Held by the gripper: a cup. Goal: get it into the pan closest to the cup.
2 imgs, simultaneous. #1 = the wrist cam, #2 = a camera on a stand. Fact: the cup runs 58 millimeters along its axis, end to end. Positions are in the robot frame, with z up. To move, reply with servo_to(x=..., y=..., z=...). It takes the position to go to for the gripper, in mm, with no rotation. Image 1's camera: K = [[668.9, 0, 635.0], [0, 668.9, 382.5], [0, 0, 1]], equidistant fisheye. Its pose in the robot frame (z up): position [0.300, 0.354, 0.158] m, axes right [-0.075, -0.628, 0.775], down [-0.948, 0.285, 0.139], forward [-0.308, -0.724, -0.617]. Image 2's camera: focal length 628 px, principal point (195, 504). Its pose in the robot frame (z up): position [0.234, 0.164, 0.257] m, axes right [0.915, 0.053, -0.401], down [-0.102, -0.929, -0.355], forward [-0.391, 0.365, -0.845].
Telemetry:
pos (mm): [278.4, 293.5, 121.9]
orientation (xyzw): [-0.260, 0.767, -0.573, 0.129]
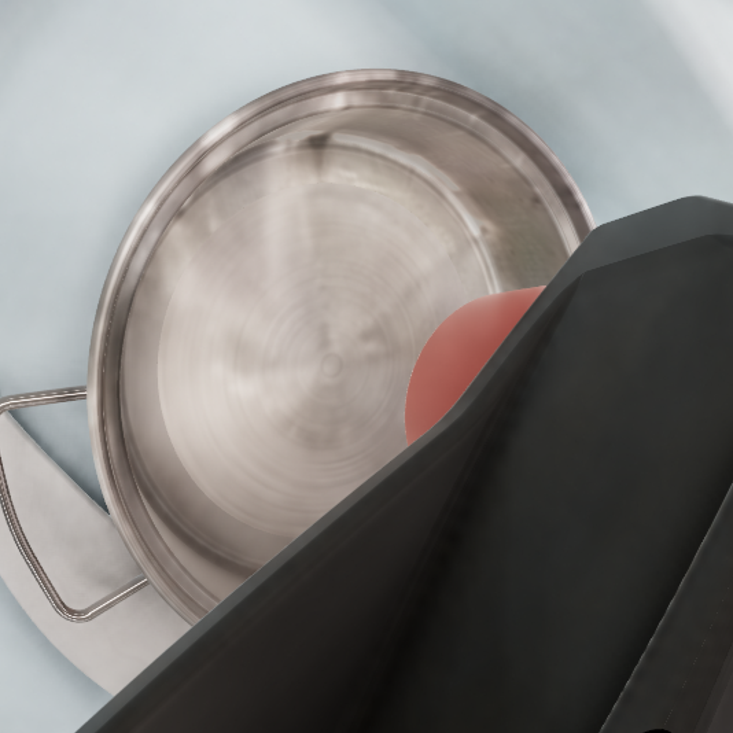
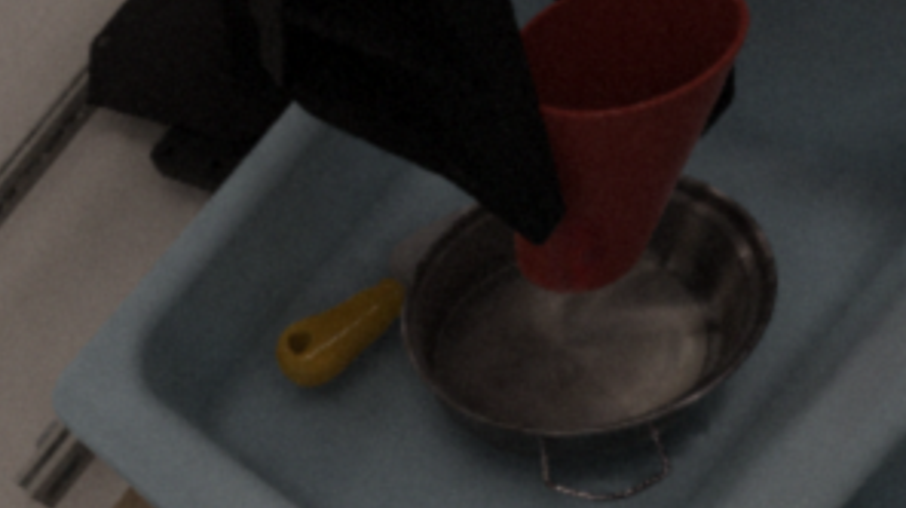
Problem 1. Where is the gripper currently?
[278.4, 293.5, 121.9]

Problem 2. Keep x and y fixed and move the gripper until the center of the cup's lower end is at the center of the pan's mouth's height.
servo_to(x=278.4, y=293.5, z=101.1)
